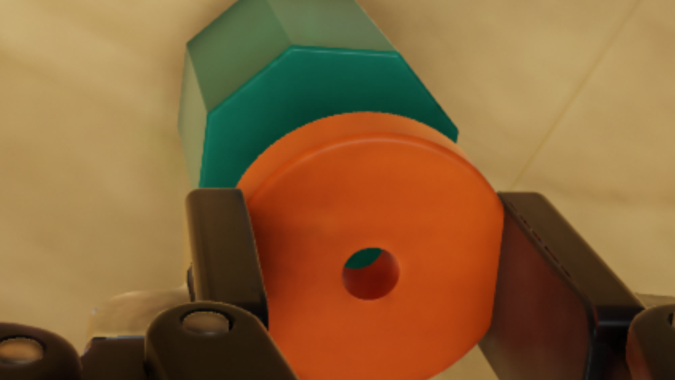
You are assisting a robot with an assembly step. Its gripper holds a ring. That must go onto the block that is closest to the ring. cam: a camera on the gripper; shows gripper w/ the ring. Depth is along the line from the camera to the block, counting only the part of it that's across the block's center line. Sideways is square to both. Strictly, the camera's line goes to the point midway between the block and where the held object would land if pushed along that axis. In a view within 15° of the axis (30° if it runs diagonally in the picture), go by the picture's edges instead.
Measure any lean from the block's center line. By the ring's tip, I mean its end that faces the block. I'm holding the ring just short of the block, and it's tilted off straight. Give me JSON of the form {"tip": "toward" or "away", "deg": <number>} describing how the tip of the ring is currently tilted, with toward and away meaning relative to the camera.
{"tip": "away", "deg": 2}
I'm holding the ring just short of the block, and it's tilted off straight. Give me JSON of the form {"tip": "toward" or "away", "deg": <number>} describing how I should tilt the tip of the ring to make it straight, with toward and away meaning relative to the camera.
{"tip": "toward", "deg": 2}
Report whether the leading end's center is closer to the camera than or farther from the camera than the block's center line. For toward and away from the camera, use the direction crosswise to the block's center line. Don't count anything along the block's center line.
Farther
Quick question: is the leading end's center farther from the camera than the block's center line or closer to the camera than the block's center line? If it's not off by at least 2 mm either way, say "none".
Farther
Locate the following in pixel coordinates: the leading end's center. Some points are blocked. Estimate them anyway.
(355, 240)
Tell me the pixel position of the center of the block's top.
(326, 171)
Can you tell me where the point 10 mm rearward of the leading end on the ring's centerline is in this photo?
(370, 271)
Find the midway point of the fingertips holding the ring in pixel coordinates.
(357, 254)
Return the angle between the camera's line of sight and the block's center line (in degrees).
24°
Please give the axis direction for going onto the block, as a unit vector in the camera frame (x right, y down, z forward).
[-0.03, -0.37, 0.93]
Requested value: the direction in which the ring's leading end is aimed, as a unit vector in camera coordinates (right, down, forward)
[-0.01, -0.35, 0.94]
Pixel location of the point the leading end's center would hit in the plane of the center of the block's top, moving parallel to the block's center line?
(330, 190)
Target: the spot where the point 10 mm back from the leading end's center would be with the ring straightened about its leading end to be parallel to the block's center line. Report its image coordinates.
(371, 273)
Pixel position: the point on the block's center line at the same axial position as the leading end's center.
(350, 220)
